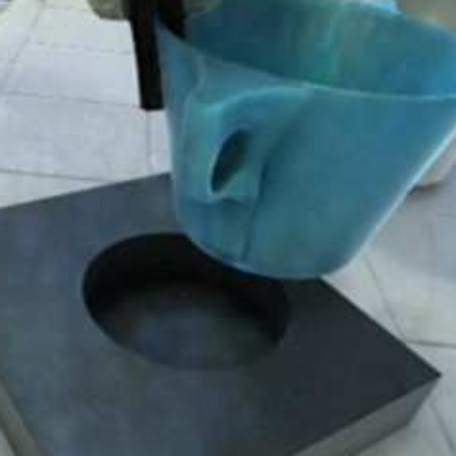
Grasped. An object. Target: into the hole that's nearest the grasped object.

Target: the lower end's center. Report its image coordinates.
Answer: (265, 224)
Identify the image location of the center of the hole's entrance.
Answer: (186, 292)
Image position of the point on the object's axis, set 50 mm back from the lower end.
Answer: (307, 87)
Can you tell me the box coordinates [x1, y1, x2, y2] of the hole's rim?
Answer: [82, 232, 290, 369]
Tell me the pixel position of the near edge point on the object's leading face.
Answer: (256, 277)
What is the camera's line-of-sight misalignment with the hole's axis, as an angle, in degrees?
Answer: 51°
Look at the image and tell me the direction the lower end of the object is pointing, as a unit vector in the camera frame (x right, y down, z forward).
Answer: [-0.10, 0.74, 0.67]
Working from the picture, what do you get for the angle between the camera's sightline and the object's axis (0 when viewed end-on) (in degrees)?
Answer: 60°
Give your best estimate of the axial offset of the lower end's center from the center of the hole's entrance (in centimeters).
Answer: 2.34 cm
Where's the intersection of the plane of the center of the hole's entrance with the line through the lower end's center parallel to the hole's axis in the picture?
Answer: (250, 274)
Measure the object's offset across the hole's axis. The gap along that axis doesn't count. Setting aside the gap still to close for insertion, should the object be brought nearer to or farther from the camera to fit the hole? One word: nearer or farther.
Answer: nearer
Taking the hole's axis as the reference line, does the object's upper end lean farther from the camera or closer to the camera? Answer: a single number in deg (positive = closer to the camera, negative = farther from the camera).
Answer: 0
